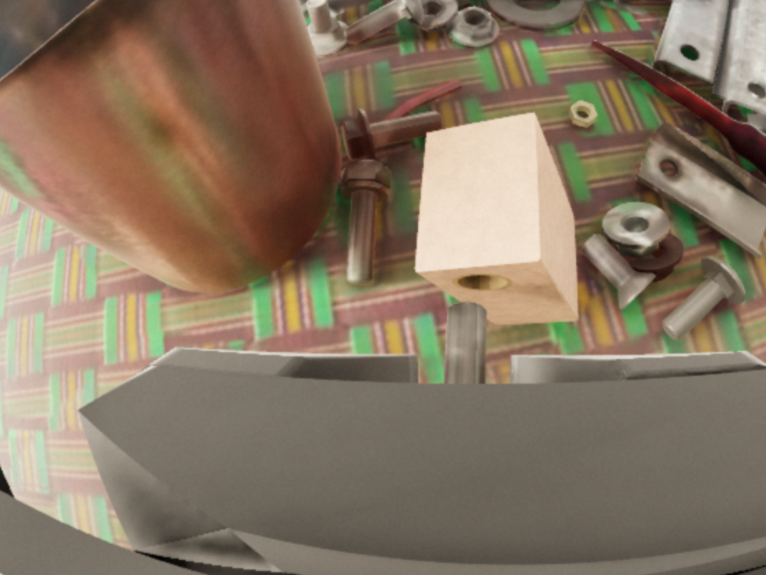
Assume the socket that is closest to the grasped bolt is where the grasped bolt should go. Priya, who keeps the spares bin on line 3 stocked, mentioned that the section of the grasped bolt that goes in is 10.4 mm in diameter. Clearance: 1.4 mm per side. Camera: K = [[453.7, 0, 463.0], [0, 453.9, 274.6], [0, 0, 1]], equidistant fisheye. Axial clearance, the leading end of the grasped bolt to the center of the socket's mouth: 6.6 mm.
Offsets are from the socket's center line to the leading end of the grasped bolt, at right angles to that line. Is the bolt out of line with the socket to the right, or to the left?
left

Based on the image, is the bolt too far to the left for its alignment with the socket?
Yes
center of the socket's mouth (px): (482, 282)
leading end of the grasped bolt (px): (467, 306)
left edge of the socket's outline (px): (457, 281)
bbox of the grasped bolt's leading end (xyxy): [447, 300, 486, 312]
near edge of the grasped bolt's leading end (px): (467, 300)
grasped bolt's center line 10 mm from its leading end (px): (465, 344)
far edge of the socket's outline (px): (481, 289)
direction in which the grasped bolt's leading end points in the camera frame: [0.03, -0.93, 0.37]
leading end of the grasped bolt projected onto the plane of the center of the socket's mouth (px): (468, 281)
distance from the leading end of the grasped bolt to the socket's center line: 3.8 mm
